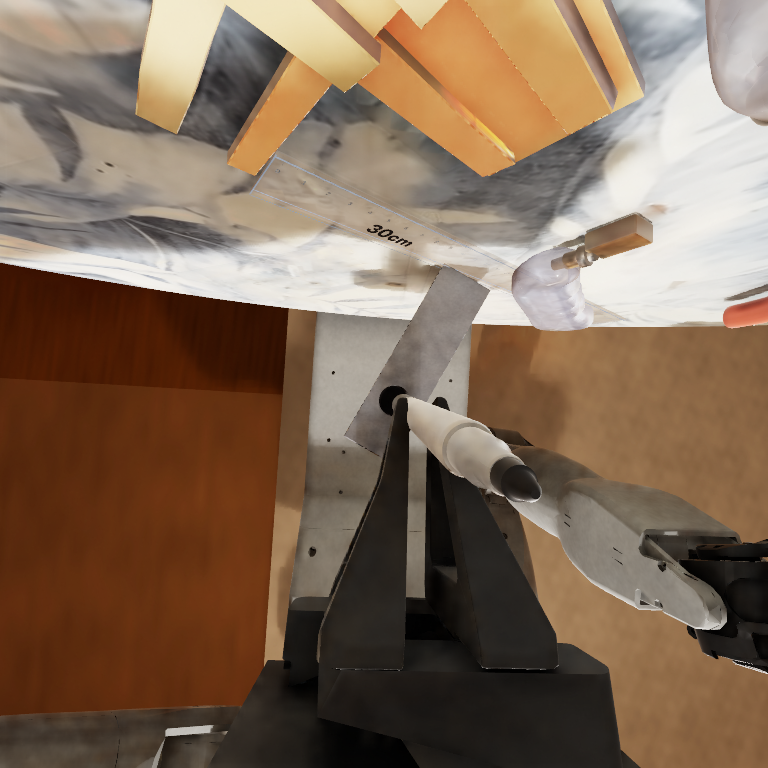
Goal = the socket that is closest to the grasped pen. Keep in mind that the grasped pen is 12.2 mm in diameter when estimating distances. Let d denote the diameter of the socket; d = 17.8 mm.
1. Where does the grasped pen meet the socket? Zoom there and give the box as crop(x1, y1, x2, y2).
crop(350, 360, 450, 460)
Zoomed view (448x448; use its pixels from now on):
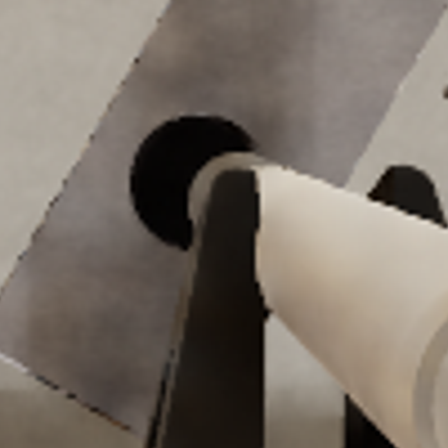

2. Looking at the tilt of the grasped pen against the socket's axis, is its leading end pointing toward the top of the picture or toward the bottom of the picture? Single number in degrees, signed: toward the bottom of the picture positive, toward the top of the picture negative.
-2.4

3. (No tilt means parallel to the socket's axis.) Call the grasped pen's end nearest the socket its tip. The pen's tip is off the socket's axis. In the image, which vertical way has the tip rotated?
Up

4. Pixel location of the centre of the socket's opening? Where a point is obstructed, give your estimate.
(199, 182)

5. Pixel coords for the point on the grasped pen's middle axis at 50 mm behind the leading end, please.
(299, 244)

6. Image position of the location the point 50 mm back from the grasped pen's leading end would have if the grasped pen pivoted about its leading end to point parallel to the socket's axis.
(288, 221)

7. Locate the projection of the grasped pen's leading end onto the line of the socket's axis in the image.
(204, 184)

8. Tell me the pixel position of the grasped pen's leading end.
(236, 201)

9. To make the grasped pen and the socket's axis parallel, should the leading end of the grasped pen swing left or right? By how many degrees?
Right, 1.1°

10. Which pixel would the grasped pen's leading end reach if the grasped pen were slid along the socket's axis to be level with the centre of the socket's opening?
(228, 198)
